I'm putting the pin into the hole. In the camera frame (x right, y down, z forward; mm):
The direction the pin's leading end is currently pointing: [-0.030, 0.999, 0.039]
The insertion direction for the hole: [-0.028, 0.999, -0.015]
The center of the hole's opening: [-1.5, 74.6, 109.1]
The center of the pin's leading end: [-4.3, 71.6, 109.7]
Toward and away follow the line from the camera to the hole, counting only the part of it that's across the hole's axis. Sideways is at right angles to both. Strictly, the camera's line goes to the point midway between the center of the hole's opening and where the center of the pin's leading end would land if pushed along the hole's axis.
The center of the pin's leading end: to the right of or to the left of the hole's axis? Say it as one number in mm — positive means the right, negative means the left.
-3
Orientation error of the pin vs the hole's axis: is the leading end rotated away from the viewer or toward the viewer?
away
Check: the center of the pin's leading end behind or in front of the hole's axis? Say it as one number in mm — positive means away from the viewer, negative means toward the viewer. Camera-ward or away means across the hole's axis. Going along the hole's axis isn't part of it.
1
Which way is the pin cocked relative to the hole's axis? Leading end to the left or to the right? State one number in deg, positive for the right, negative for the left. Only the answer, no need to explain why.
0
